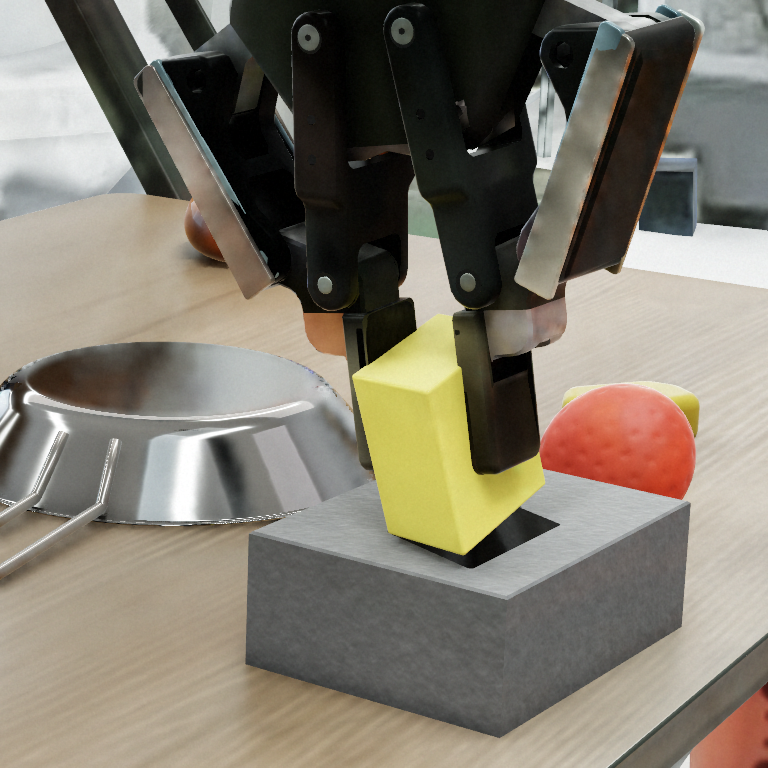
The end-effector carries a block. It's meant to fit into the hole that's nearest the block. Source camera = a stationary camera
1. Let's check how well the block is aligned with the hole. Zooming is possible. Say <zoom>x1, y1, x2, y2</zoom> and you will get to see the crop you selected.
<zoom>270, 280, 610, 620</zoom>
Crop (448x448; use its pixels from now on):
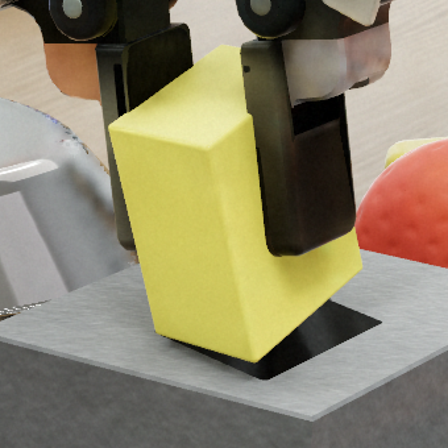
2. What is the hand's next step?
Tilt the block's back end 14° right and 5° to the far side, pivoting on its bottom. Move the block 2 mm right and 5 mm to the far side. Then guide it straight in.
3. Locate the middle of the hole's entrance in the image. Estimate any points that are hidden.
x=269, y=327
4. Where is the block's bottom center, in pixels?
x=260, y=302
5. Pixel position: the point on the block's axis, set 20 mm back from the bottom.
x=238, y=199
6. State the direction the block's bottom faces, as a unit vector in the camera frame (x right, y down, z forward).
[0.21, 0.92, 0.32]
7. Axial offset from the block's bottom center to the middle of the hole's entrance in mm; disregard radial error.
6 mm
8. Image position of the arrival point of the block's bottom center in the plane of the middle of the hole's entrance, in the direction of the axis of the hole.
x=259, y=335
